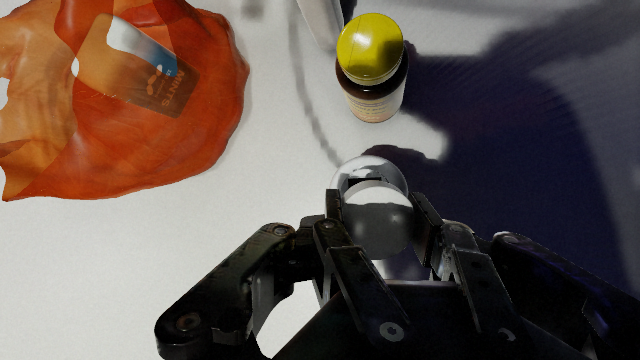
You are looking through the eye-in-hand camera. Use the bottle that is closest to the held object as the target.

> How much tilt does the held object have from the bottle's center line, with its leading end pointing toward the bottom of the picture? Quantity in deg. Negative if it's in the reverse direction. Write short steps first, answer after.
Leading end at [371, 212]
10 mm back along its center line: [374, 219]
If it were straight, that would be at [370, 213]
The difference has a component of 6.2 px toward the bottom of the picture
At about 1.97 px/mm, that's 6.2 / 1.97 = 3.1 mm
Its rear end leans asin(3.1 / 10) = 18° that way, so its leading end points toward the top of the picture
So: -18
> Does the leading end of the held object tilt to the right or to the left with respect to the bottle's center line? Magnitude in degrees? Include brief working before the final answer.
Leading end at [371, 212]
10 mm back along its center line: [374, 219]
If it were straight, that would be at [370, 213]
The difference has a component of 3.9 px to the right
At about 1.99 px/mm, that's 3.9 / 1.99 = 2.0 mm
Its rear end leans asin(2.0 / 10) = 12° that way, so its leading end points to the left
So: Left, 12°
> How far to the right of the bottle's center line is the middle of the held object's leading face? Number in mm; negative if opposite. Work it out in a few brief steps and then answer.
Leading end at [371, 212], bottle at [365, 194]
Gap along the axis ≈ 27.8 mm
Pushed straight on, it lands at [373, 209]
Its miss has a component of 7.8 px to the right
Scale that way ≈ 1.61 px/mm
Offset = 7.8 / 1.61 = 4.8 mm
So: 4.8
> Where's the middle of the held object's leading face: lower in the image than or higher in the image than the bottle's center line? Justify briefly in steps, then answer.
Leading end at [371, 212], bottle at [365, 194]
Gap along the axis ≈ 27.8 mm
Pushed straight on, it lands at [373, 209]
Its miss has a component of 15.2 px toward the bottom of the picture
Scale that way ≈ 1.59 px/mm
Offset = 15.2 / 1.59 = 9.6 mm
So: Lower
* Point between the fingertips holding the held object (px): [371, 207]
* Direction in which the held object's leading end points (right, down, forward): [0.00, -0.27, 0.96]
